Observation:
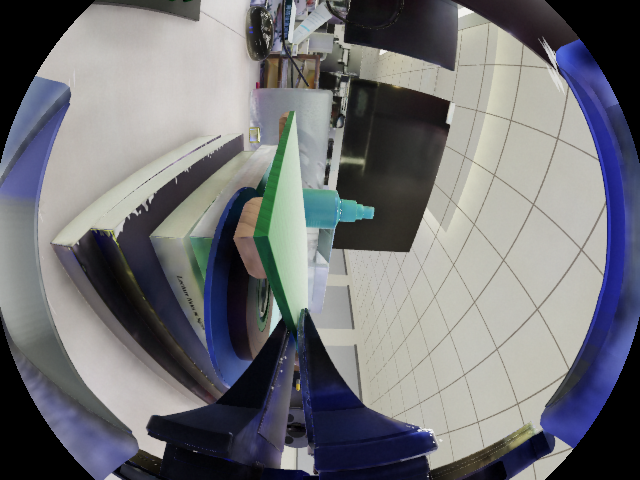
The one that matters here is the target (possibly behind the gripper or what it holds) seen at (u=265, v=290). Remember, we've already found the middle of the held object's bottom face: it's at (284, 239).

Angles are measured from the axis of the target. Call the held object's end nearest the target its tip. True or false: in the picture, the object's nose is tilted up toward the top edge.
False

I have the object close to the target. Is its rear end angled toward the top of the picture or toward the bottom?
Top

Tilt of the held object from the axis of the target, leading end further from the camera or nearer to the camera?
further

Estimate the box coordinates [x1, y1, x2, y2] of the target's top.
[247, 217, 275, 362]

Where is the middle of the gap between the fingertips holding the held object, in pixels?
(293, 313)

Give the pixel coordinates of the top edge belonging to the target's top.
(270, 218)

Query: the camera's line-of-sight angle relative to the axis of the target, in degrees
80°

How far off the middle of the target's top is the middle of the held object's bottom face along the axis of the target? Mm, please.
11.1 mm

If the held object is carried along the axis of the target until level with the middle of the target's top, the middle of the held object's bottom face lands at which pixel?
(267, 238)

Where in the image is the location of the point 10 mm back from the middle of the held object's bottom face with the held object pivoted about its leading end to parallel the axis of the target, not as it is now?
(300, 240)
